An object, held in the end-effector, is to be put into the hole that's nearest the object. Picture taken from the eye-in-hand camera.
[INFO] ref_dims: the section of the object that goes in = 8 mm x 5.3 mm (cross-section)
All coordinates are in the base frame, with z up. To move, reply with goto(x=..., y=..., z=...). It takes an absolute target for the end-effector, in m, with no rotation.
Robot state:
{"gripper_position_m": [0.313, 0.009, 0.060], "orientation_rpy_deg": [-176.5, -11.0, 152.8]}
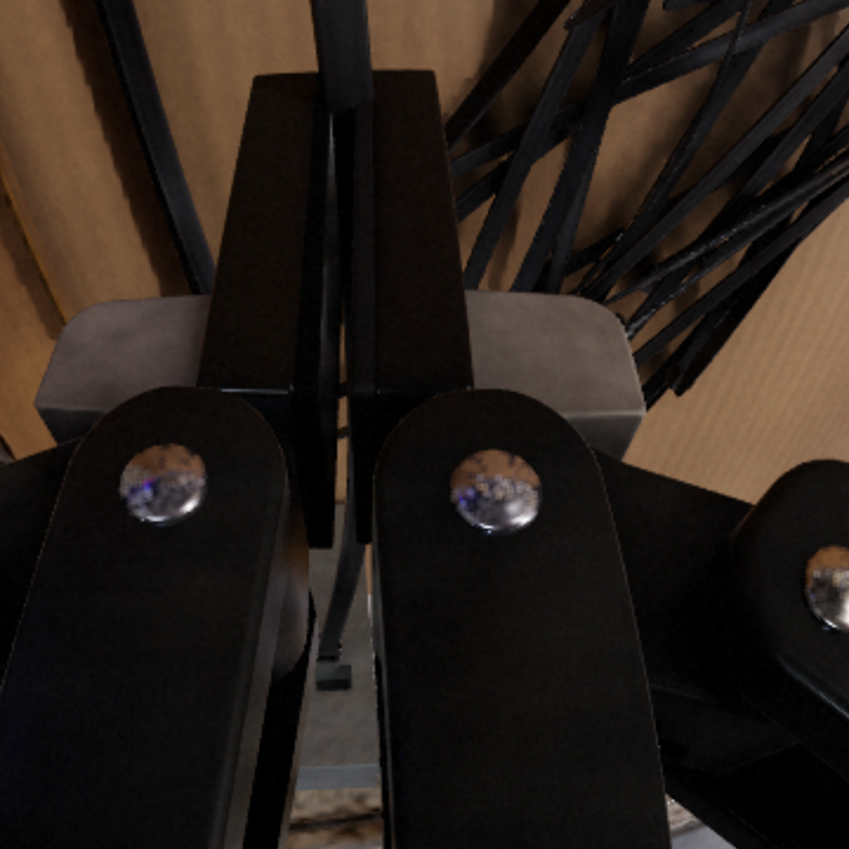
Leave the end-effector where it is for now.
goto(x=0.313, y=0.009, z=0.060)
